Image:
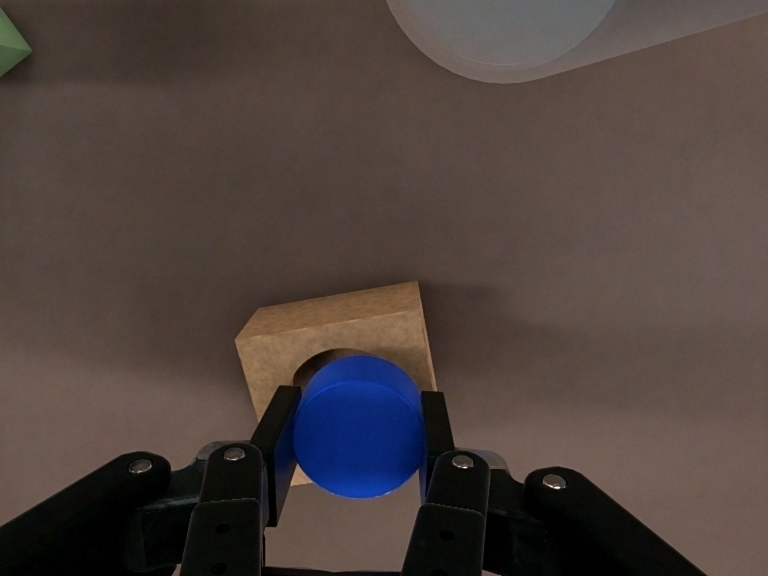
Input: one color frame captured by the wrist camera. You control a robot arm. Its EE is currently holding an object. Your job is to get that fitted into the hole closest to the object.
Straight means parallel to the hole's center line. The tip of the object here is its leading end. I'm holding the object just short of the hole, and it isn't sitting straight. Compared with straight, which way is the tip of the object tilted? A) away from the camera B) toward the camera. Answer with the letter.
A
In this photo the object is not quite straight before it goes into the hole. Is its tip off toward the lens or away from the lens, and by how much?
Away from the lens, 2°
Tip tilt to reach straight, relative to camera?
2° toward the camera.
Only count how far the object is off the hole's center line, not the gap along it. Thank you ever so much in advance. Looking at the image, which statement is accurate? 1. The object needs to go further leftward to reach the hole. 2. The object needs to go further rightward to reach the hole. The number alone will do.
1
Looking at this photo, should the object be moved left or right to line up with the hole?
It should be moved left.
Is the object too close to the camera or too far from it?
Too close
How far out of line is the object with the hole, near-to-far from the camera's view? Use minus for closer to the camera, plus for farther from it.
-2.5 mm
